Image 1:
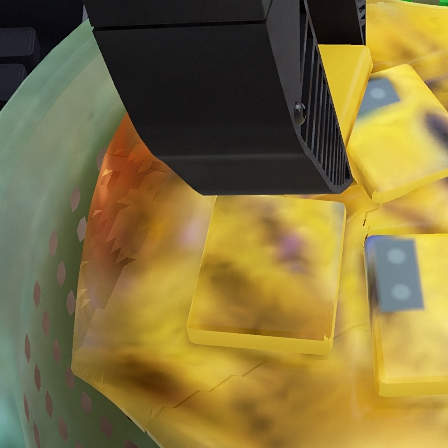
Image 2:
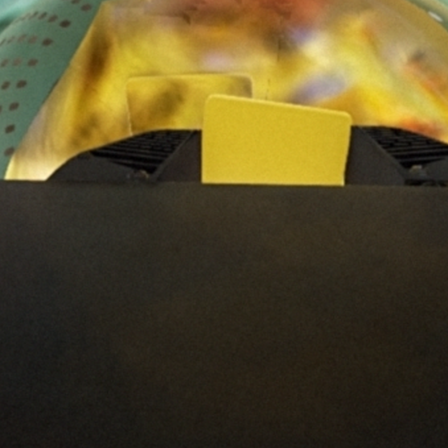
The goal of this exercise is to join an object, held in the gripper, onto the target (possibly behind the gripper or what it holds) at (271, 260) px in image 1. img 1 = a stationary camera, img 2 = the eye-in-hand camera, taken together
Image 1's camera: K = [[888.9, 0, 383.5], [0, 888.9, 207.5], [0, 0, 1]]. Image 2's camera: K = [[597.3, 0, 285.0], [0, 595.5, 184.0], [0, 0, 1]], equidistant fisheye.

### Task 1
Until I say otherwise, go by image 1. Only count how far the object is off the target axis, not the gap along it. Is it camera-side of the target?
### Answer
No.

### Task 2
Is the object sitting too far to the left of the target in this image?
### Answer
No

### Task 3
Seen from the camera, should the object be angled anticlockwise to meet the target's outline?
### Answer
Yes

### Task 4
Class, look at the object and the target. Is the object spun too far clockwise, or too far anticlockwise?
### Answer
clockwise

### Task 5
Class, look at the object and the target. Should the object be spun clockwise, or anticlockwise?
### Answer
anticlockwise

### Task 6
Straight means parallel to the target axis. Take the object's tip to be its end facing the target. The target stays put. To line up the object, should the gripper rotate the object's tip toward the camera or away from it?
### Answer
Rotate the tip 2° away from the camera.

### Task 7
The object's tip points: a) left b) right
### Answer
b
